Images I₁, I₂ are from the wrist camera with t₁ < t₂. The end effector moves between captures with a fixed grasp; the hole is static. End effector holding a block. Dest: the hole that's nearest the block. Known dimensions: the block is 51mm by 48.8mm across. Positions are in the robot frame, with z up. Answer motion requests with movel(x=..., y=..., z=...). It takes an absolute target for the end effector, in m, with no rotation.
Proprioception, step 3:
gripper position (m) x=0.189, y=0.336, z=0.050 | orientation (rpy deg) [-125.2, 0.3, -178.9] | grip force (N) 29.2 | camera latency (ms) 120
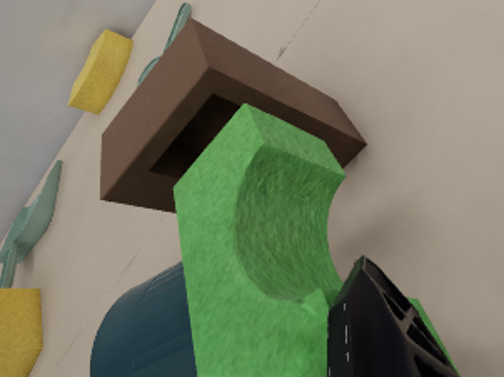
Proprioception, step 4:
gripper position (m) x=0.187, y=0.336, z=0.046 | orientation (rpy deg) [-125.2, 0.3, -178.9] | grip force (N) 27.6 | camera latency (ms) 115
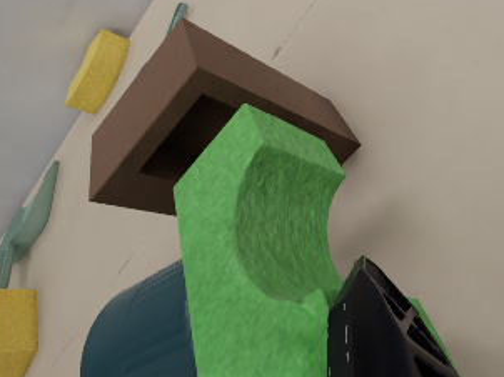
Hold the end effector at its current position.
movel(x=0.187, y=0.336, z=0.046)
